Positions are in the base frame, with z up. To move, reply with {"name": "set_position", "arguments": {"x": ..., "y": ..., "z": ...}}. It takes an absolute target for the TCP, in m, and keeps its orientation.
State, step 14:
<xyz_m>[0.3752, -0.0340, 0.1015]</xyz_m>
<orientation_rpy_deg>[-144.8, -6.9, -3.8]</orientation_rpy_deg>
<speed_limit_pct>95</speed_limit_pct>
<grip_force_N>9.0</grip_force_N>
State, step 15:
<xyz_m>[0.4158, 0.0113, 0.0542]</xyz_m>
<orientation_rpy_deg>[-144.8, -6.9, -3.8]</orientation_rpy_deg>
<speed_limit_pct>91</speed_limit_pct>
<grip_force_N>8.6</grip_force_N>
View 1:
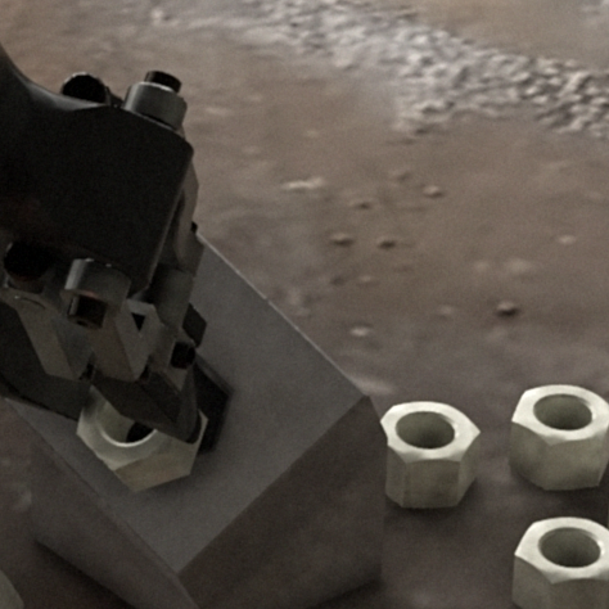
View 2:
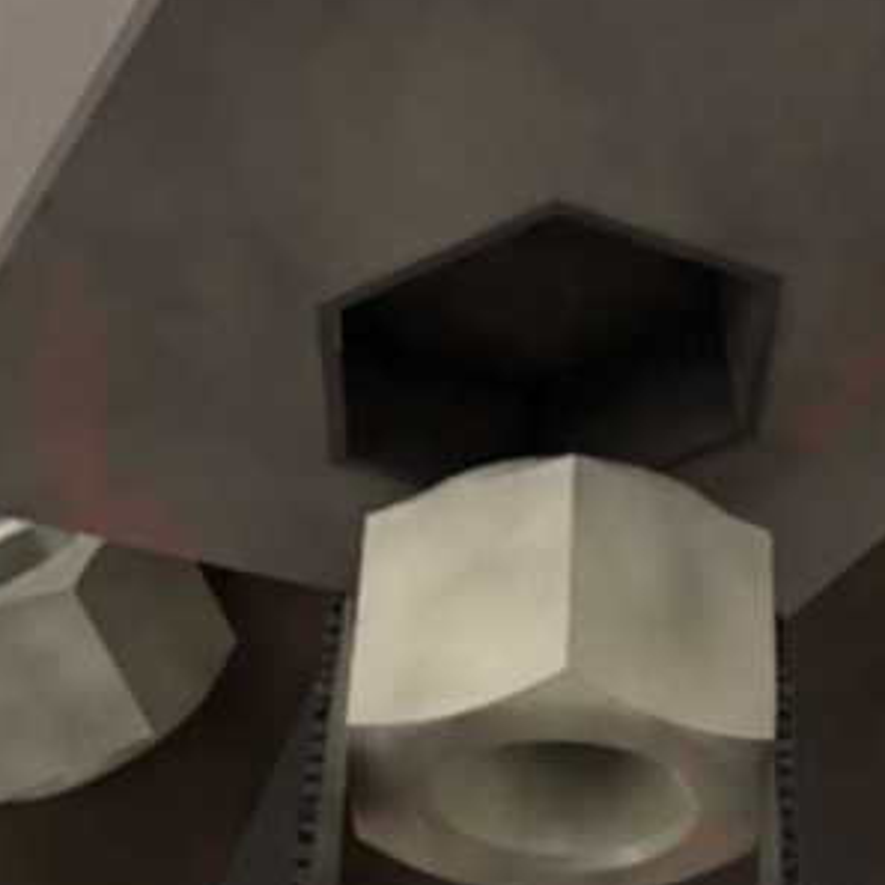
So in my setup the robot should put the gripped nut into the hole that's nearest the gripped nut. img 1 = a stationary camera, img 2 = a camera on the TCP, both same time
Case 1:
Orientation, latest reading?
[-144.8, -6.9, -3.8]
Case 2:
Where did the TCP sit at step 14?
[0.3752, -0.0340, 0.1015]
